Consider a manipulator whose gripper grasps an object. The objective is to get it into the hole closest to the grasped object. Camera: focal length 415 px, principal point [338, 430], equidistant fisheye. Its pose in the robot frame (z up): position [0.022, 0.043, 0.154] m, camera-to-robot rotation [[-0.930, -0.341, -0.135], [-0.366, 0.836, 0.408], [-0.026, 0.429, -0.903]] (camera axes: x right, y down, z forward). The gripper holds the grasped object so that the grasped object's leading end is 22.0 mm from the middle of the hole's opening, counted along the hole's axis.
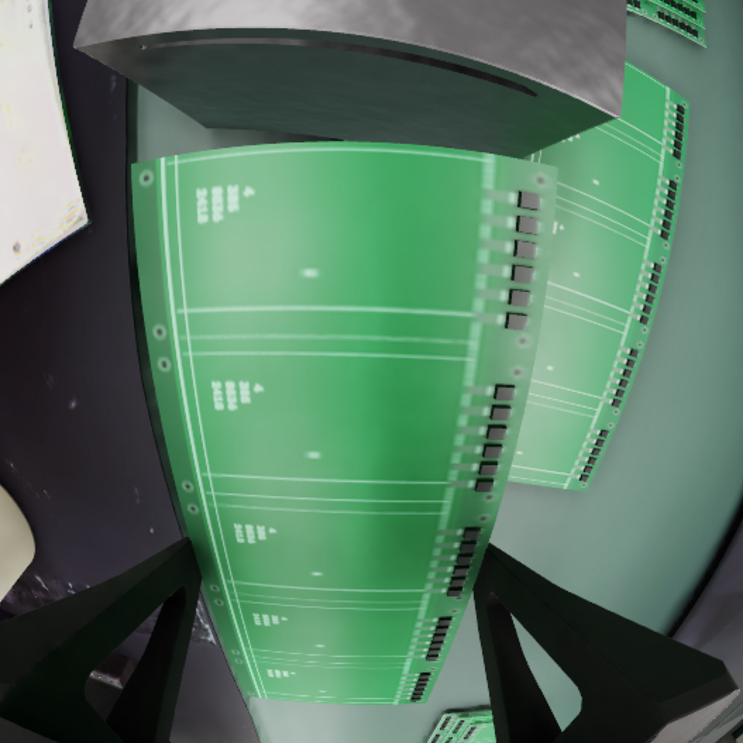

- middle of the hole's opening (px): [332, 45]
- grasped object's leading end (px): [340, 142]
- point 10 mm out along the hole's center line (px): [322, 88]
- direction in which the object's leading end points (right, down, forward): [0.01, -0.87, -0.49]
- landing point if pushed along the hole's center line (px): [362, 40]
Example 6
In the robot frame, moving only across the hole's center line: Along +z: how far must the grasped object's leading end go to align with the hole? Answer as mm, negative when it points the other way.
-4
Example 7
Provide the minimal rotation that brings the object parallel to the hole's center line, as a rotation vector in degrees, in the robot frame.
[4, 1, -9]
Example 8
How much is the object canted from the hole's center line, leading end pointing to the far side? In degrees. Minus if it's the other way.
-3
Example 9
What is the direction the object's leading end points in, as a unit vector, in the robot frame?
[0.36, -0.93, 0.06]
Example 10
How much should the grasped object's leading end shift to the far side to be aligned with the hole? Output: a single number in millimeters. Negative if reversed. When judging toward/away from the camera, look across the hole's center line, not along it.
5
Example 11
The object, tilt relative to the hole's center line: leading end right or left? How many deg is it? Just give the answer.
10° left
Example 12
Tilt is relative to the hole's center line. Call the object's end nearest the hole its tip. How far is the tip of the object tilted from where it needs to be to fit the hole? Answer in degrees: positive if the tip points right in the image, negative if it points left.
-10°
